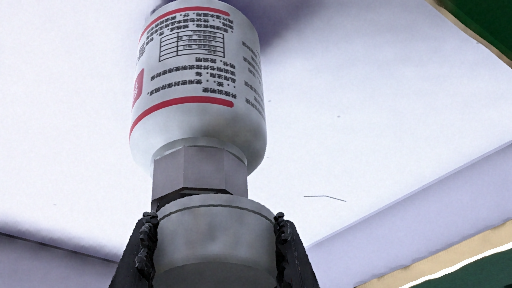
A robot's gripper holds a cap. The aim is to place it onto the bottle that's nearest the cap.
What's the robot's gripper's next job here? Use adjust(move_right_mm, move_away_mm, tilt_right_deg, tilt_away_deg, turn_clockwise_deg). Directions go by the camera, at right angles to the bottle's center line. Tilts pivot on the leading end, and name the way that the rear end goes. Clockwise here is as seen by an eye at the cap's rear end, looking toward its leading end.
adjust(-4.1, -0.2, 2, 0, 0)
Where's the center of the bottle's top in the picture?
[198, 212]
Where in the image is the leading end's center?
[215, 225]
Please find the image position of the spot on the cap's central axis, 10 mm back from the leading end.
[215, 264]
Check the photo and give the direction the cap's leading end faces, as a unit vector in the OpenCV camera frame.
[-0.02, -0.81, 0.59]
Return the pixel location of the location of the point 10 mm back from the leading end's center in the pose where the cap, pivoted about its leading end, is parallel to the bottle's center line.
[216, 264]
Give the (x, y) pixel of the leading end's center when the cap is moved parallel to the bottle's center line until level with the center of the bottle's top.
[215, 212]
